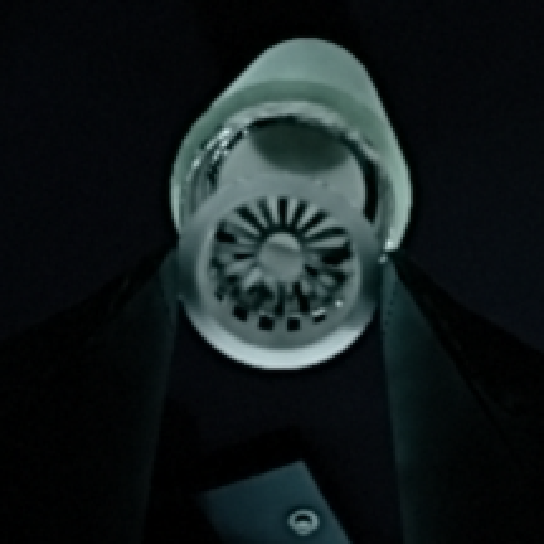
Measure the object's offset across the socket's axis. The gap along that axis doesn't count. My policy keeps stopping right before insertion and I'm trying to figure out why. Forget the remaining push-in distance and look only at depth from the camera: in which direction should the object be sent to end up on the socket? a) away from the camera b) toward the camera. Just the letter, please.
b

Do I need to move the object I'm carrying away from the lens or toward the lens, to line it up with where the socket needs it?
I need to move it toward the lens.
